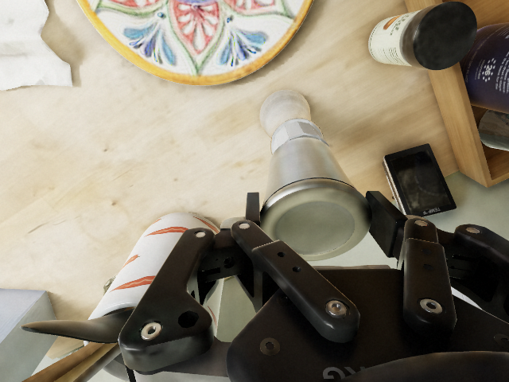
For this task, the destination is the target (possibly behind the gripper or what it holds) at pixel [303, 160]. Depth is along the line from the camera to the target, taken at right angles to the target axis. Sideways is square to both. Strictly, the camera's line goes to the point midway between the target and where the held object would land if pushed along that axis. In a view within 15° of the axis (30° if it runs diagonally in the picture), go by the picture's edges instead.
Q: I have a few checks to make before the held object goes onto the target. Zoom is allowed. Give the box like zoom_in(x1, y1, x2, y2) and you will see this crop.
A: zoom_in(190, 50, 370, 230)
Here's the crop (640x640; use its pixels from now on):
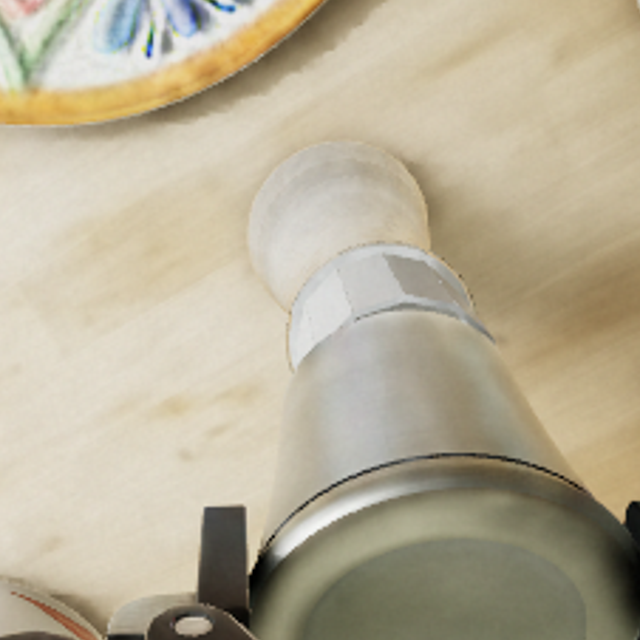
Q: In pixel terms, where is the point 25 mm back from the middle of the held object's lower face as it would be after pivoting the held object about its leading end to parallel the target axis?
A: (415, 460)
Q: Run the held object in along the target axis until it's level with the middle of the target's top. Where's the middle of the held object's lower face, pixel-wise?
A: (391, 399)
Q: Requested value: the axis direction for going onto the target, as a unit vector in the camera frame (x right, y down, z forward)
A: [0.01, -0.44, 0.90]
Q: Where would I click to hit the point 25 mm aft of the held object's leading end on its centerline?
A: (412, 488)
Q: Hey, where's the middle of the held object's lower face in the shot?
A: (396, 411)
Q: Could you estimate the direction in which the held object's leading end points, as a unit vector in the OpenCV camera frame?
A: [0.01, -0.65, 0.76]
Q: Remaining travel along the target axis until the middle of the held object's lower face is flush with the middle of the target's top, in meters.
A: 0.0073 m
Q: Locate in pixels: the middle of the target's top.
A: (405, 393)
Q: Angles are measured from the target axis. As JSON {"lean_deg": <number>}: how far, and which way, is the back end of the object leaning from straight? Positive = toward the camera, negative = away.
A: {"lean_deg": -13}
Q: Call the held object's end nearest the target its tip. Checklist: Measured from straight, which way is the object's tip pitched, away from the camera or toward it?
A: The tip is pitched 13° toward the camera.
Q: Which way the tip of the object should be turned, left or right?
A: It should be turned to the left.
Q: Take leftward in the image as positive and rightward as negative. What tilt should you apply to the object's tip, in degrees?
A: 6°
